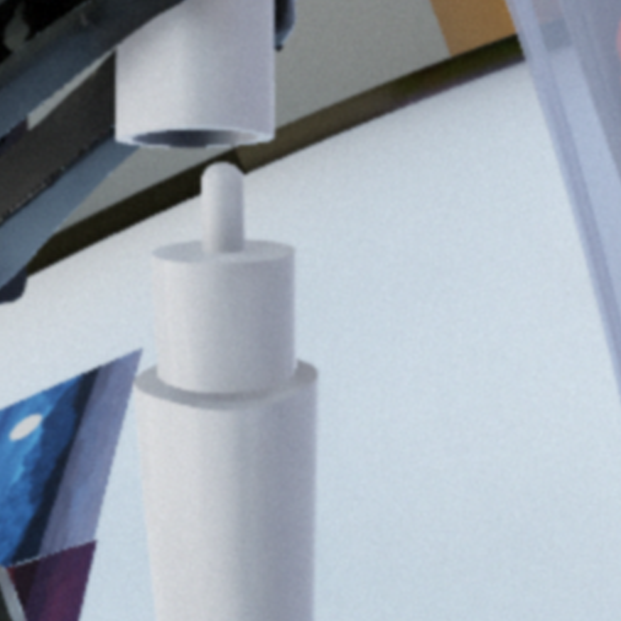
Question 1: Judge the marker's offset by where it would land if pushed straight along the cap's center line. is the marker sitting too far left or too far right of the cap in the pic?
too far right
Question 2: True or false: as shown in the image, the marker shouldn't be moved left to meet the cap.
False
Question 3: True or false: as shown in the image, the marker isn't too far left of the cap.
True
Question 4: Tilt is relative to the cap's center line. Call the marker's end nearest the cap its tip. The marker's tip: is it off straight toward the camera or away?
Toward, by 9°.
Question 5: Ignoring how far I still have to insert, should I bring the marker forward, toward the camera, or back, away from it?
I should bring it back.
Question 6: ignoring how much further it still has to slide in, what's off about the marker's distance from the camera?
it's too close
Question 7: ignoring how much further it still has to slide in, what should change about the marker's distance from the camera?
make it farther
